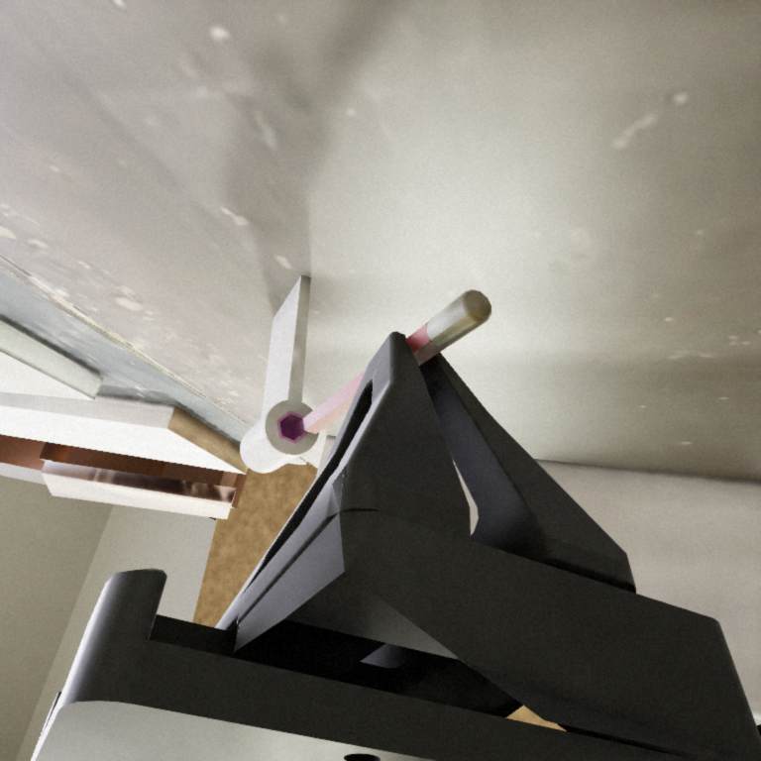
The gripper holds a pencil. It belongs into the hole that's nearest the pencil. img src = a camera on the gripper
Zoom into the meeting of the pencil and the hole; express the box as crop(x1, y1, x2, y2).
crop(240, 380, 340, 480)
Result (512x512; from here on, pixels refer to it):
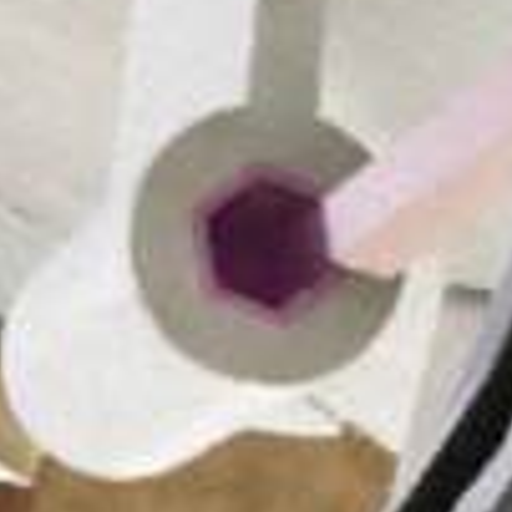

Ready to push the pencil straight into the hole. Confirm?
No. Swing the pencil's tail end 2° left, pivoting on its leading end. Shift the pencil 4.6 mm left. Then push it straight in.

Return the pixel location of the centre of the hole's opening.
(270, 243)

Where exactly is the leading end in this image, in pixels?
(334, 253)

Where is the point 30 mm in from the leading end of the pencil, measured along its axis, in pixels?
(473, 153)

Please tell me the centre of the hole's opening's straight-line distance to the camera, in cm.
23.5 cm

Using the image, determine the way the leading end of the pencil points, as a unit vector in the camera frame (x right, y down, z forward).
[-0.41, 0.29, 0.87]

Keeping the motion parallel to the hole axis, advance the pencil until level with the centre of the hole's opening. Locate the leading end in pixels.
(330, 255)

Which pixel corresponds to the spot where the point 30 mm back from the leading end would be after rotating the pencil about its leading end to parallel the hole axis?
(456, 166)

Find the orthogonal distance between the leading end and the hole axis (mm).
4.6 mm
